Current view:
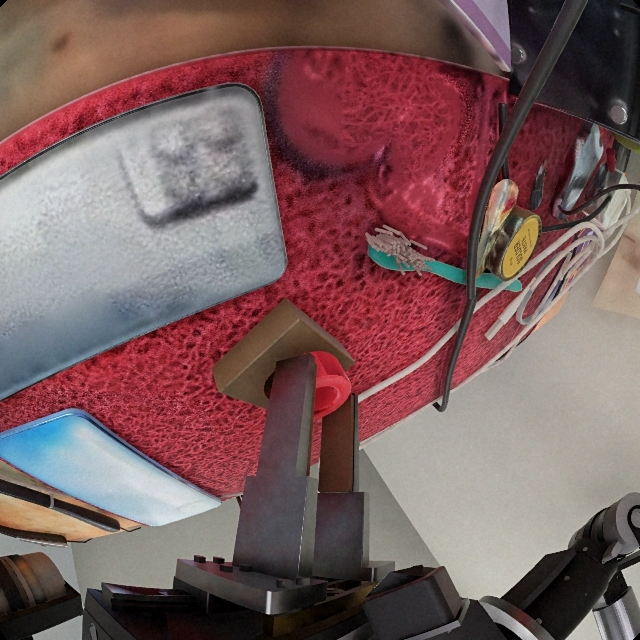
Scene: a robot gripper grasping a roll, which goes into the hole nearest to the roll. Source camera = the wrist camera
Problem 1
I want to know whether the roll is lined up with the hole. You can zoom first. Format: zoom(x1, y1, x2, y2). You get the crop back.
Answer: zoom(230, 330, 380, 480)
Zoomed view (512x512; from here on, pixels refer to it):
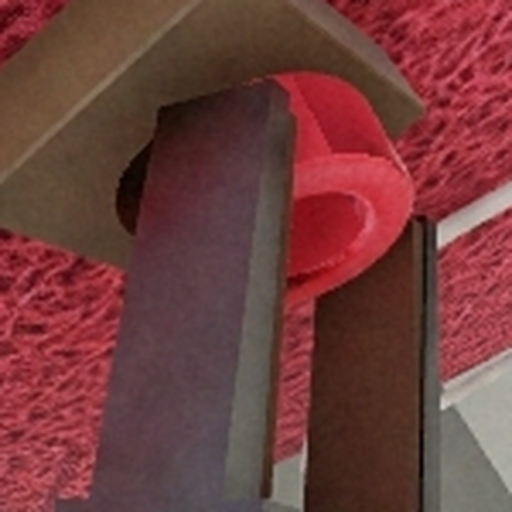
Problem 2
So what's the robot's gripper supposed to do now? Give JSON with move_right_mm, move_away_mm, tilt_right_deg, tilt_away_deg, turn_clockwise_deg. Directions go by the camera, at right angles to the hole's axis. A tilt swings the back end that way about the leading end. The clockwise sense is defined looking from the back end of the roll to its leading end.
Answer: {"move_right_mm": -6.1, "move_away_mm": 1.9, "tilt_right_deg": 4, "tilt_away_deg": 3, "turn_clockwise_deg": 0}
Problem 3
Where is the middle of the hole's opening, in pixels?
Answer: (224, 173)
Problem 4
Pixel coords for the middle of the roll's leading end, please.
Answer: (264, 152)
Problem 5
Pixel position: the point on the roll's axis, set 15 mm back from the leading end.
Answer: (304, 238)
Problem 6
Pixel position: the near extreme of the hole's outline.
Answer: (188, 113)
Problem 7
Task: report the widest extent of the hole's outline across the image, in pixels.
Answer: 229 px
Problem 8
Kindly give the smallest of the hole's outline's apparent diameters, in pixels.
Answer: 128 px
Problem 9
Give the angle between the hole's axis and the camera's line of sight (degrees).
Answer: 56 degrees
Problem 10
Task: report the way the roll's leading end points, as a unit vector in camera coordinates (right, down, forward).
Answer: [-0.36, -0.61, 0.71]
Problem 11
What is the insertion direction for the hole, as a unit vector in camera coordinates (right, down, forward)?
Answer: [-0.44, -0.61, 0.66]
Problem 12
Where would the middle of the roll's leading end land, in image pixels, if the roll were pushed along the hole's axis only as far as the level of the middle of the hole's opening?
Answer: (259, 145)
